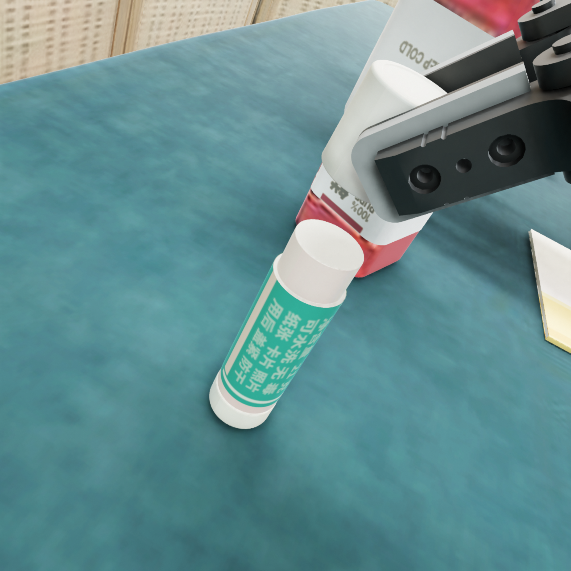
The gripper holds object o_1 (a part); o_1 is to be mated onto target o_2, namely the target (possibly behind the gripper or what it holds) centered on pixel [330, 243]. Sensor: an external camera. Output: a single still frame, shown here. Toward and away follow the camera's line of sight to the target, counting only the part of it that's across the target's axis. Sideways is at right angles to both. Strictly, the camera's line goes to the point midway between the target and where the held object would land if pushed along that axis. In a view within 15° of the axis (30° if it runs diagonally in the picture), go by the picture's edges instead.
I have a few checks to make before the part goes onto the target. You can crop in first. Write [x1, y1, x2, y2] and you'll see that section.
[170, 0, 500, 330]
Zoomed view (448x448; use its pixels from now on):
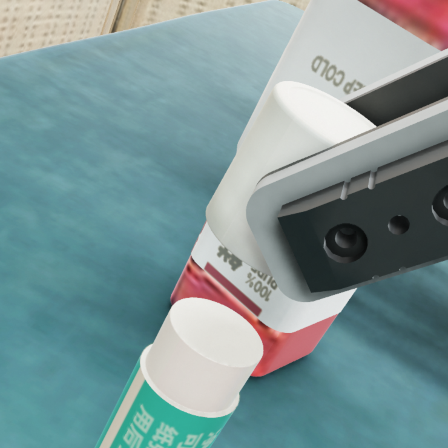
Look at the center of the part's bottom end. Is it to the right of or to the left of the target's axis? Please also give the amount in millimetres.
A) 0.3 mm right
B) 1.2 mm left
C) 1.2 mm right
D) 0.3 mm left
B
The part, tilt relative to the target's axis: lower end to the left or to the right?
Left
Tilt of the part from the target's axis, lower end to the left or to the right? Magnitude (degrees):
3° left
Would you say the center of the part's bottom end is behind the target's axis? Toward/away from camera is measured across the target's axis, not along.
Yes
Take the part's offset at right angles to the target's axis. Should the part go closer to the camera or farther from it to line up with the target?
Closer
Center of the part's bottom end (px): (262, 239)
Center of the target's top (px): (217, 330)
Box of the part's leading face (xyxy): [205, 199, 317, 283]
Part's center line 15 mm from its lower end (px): (304, 174)
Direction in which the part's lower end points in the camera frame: [-0.41, 0.65, 0.63]
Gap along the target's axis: 21.4 mm
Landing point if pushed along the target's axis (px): (216, 321)
